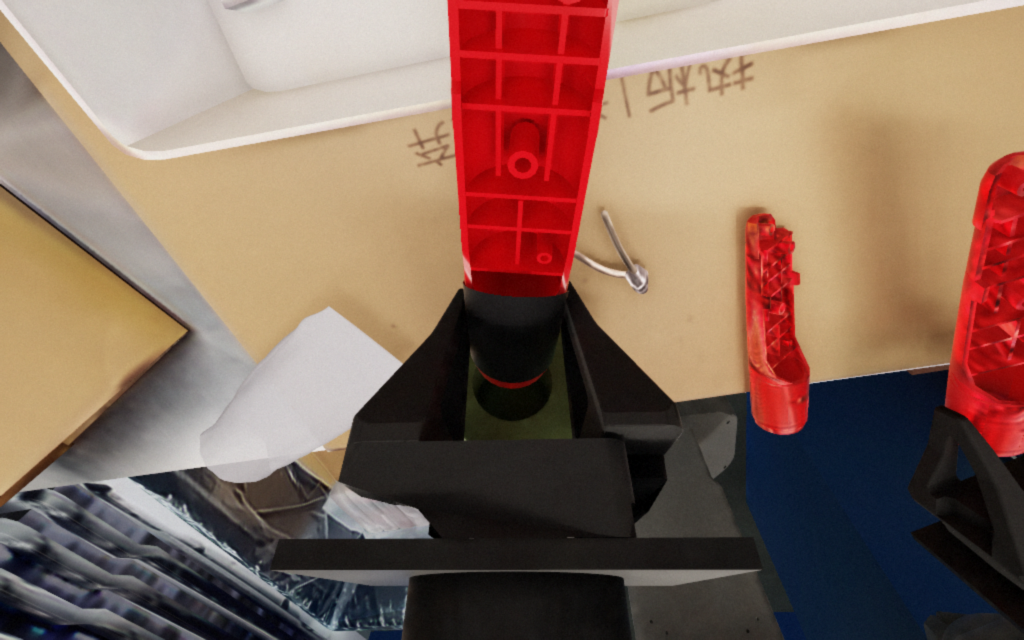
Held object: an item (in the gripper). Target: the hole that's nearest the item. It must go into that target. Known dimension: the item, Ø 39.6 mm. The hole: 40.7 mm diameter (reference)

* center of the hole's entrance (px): [512, 381]
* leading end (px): [511, 355]
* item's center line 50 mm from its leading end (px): [515, 287]
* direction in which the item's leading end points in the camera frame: [-0.03, 0.59, 0.80]
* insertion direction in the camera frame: [0.00, 0.51, 0.86]
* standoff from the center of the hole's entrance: 16.6 mm
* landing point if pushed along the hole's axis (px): [511, 369]
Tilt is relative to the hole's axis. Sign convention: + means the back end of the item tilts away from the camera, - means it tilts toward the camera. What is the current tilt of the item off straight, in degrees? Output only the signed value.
+6
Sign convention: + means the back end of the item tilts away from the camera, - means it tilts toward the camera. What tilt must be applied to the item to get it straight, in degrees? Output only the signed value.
-6
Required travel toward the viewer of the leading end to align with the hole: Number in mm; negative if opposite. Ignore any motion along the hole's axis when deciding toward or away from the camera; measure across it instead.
6.4
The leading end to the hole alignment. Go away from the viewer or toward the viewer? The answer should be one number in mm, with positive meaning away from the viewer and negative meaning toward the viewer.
-6.4
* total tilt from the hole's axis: 6°
